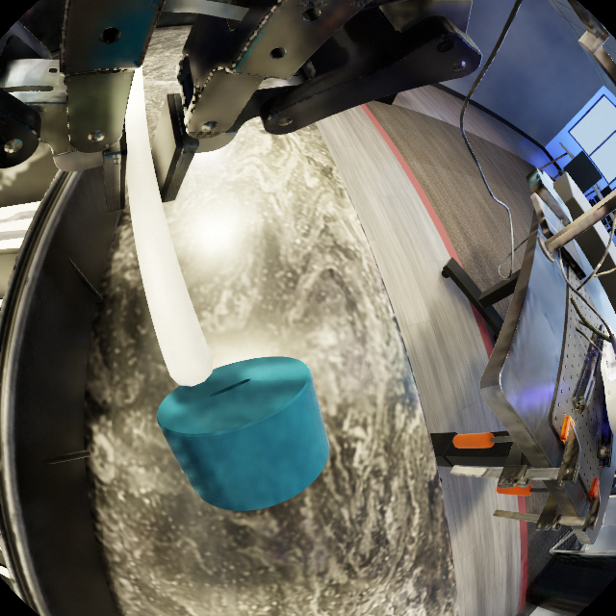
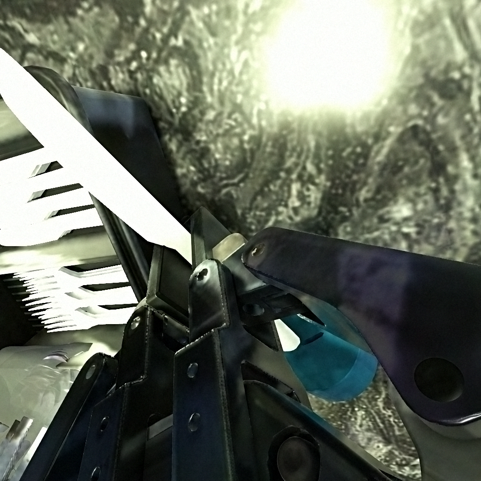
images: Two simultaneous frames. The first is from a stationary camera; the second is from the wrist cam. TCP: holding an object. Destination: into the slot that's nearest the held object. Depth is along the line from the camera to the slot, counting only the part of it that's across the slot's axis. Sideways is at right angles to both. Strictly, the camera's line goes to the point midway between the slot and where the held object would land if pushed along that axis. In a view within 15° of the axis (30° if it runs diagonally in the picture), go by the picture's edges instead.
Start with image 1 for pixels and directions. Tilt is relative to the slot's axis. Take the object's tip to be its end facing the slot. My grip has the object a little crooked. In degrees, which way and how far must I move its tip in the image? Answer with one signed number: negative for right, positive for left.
3°
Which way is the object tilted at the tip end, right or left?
Right
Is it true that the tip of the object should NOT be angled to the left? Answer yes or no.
no
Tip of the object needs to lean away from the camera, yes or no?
Yes
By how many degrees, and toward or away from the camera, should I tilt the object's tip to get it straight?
14 degrees, away from the camera.
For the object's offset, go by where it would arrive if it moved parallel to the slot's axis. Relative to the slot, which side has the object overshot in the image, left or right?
Left
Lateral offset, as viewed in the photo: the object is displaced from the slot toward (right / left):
Left
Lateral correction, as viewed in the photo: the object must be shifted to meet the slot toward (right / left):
Right
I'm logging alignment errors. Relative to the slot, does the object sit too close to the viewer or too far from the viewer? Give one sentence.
It sits too close to the viewer.
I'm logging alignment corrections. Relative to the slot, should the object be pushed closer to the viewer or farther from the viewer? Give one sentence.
It should be pushed farther from the viewer.
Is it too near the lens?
Yes
